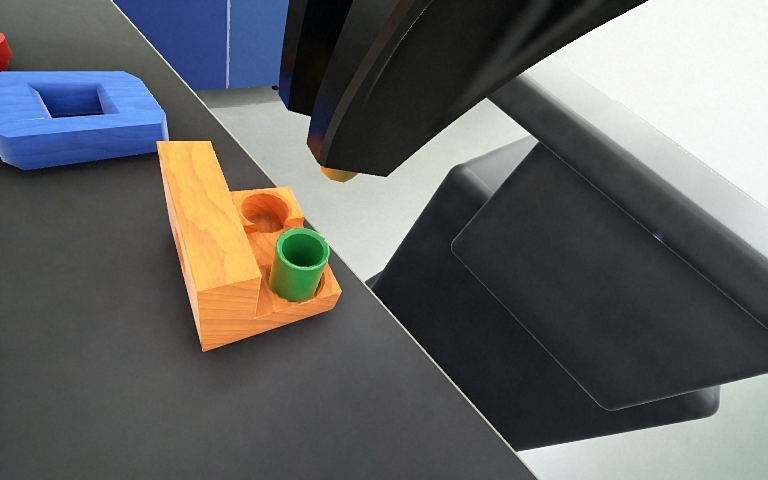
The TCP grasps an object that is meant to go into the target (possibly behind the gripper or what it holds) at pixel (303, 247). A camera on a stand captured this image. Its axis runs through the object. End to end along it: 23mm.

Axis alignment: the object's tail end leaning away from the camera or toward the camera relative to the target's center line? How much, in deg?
Toward, 1.2 deg

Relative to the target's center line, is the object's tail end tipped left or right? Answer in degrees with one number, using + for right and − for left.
-0.1

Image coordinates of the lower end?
(337, 171)

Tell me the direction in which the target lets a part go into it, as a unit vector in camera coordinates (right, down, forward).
[-0.35, 0.62, 0.70]

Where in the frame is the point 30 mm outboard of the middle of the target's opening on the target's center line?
(323, 181)

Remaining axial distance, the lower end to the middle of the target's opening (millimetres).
35 mm

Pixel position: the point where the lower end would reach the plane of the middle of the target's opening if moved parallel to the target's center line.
(311, 250)
